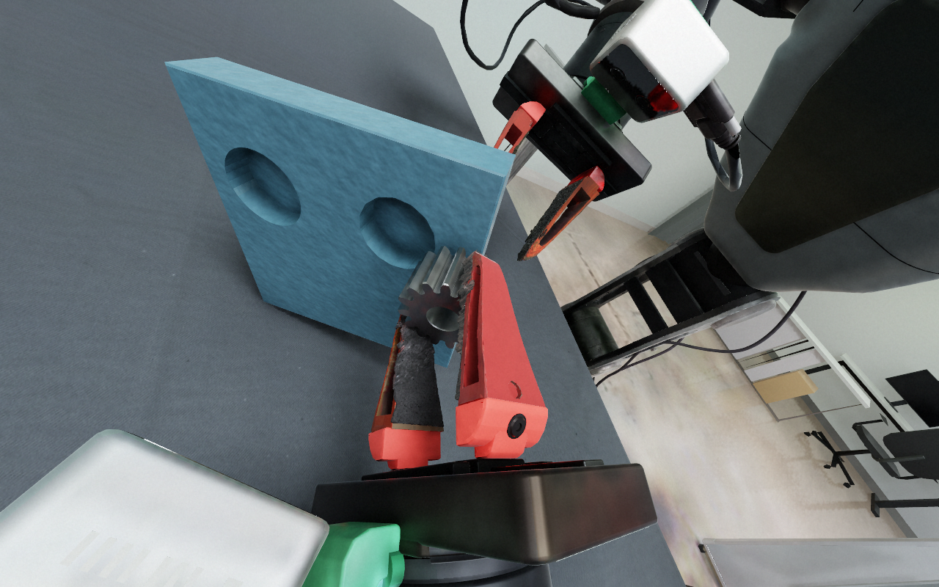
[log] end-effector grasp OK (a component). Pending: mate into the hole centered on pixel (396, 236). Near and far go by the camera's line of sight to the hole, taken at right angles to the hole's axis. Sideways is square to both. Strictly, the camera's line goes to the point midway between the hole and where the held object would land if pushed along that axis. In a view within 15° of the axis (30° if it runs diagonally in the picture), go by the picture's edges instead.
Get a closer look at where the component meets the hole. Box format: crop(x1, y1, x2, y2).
crop(330, 150, 650, 470)
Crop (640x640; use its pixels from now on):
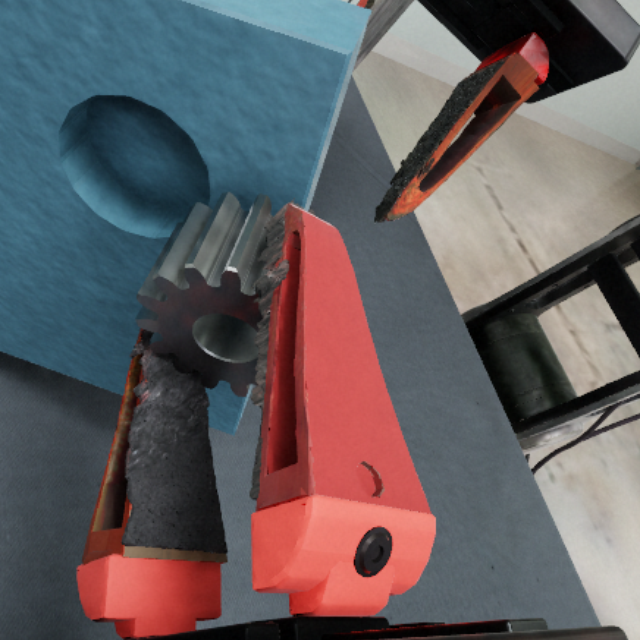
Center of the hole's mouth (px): x=133, y=172
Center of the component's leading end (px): x=256, y=262
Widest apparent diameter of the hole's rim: 171 px
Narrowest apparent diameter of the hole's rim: 120 px
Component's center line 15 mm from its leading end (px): x=240, y=305
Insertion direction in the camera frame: [0.26, -0.65, 0.71]
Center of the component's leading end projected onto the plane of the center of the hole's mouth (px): x=273, y=226
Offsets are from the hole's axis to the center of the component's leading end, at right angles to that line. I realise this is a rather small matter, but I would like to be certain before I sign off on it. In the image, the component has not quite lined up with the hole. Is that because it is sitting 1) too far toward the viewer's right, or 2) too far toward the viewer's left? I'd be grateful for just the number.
1
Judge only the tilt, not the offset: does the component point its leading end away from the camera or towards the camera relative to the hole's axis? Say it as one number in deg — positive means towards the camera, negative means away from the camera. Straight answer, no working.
0.7
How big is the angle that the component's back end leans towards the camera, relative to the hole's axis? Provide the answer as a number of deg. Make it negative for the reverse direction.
-0.7
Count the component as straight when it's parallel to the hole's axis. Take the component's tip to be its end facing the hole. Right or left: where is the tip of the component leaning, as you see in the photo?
left
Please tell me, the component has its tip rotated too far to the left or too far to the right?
Too far to the left.
